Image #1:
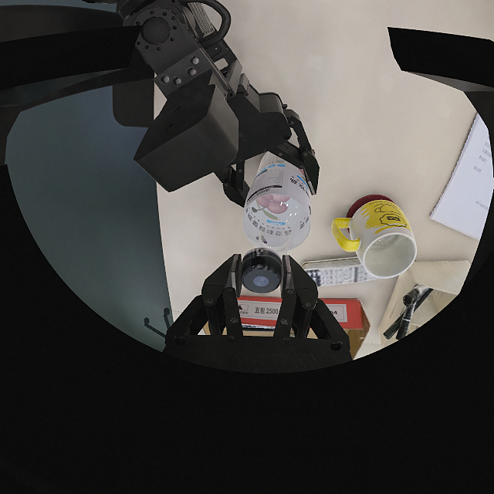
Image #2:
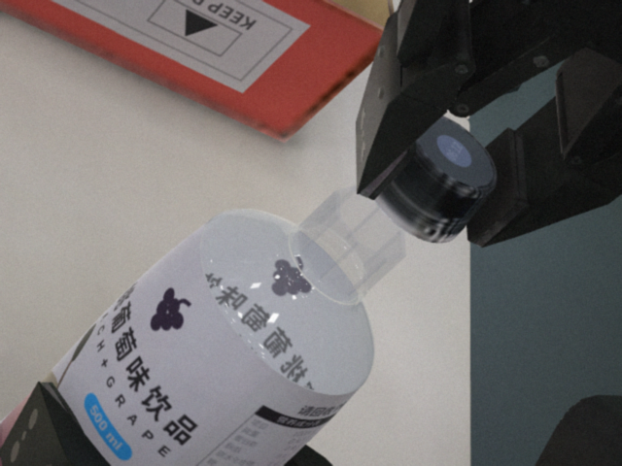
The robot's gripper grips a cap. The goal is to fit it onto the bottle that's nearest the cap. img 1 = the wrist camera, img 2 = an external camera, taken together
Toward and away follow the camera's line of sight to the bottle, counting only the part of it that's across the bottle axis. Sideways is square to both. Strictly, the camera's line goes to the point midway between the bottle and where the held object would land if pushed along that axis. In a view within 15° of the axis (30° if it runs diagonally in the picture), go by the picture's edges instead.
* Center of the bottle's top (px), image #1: (272, 250)
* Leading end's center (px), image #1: (261, 262)
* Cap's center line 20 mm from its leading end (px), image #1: (260, 281)
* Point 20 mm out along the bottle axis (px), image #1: (269, 267)
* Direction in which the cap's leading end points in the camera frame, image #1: [0.08, -0.65, 0.76]
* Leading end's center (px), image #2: (411, 199)
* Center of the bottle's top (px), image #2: (371, 222)
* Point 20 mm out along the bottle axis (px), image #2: (418, 179)
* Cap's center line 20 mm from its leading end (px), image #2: (454, 151)
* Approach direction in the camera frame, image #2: [-0.62, 0.59, 0.52]
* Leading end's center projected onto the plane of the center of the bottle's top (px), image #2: (389, 220)
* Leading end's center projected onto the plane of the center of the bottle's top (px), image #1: (263, 254)
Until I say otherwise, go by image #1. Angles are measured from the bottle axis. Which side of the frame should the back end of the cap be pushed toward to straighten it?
Left
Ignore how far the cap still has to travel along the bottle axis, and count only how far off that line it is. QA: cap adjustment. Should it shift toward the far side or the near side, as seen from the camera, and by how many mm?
Near side, 5.9 mm
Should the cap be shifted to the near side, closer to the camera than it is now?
Yes
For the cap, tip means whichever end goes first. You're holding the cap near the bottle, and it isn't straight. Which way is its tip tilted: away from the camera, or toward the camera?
toward
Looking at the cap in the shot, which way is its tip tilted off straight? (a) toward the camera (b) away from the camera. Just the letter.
a
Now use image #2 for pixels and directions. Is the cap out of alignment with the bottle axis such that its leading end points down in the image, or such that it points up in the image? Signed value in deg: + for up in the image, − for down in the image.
-5
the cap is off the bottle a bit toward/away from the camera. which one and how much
away, 8.5 mm
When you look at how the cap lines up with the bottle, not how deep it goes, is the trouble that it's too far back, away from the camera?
Yes
